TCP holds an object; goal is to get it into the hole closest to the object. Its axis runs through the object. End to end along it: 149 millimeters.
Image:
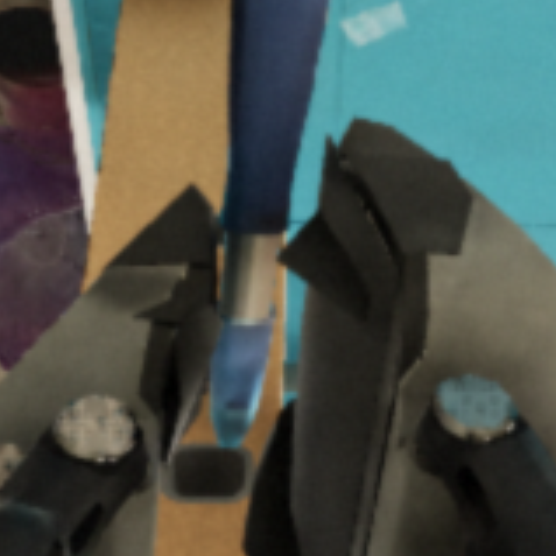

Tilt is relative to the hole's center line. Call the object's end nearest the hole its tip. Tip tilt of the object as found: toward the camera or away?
As found, the tip is tilted 7° away from the camera.
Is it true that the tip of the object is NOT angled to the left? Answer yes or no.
no
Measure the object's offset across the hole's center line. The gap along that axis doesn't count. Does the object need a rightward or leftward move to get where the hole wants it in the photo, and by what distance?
Leftward, 3.9 mm
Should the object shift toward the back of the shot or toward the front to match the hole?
Toward the front
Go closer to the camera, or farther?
Closer.
